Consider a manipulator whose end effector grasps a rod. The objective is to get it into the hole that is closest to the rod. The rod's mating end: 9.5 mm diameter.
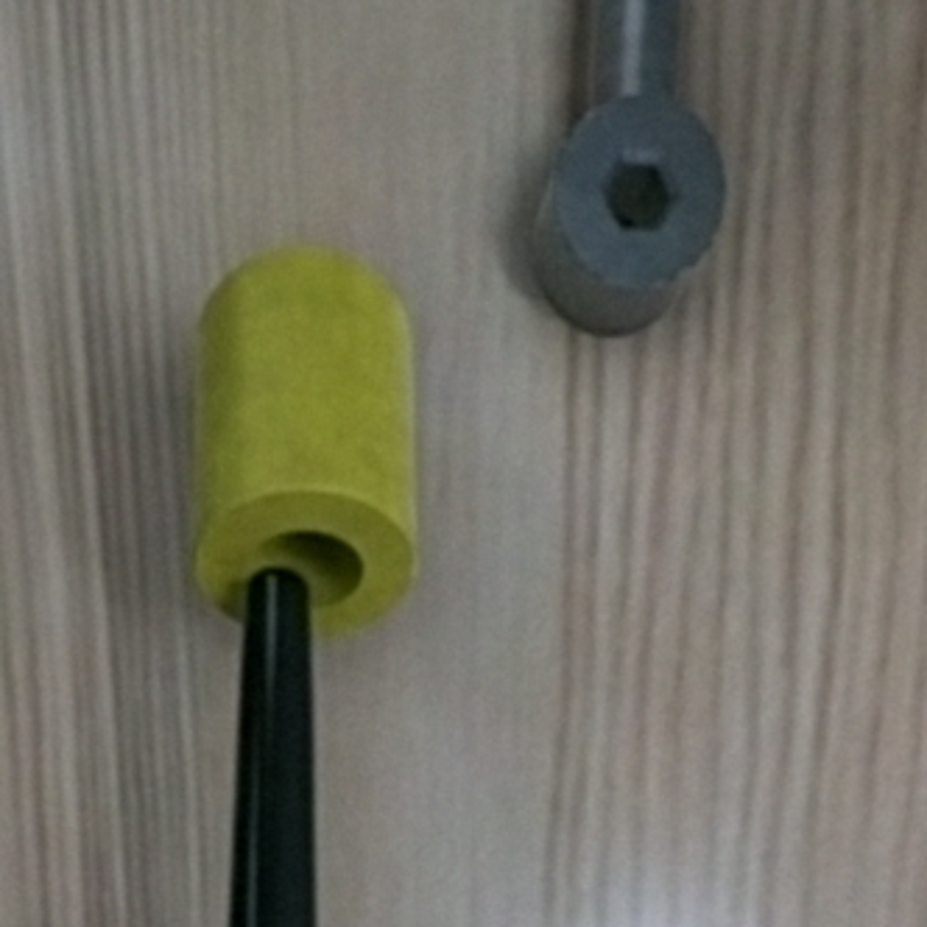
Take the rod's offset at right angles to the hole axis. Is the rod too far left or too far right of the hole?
left
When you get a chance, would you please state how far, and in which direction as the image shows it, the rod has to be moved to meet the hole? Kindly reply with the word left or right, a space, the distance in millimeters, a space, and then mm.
right 3.2 mm
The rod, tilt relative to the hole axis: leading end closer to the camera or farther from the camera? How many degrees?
Closer, 11.8 degrees
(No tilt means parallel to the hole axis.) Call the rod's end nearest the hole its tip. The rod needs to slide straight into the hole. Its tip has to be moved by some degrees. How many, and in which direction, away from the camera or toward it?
11.8 degrees, away from the camera.
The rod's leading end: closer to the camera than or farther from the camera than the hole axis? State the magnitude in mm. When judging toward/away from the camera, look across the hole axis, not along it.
Closer, 0.1 mm
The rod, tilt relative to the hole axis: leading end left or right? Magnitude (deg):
Right, 1.1 degrees
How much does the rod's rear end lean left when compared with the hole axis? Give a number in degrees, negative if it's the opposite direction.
1.1
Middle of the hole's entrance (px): [305, 572]
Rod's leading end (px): [278, 573]
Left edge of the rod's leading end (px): [246, 572]
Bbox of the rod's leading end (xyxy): [246, 557, 310, 587]
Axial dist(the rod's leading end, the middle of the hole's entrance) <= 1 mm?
Yes
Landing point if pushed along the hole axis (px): [278, 571]
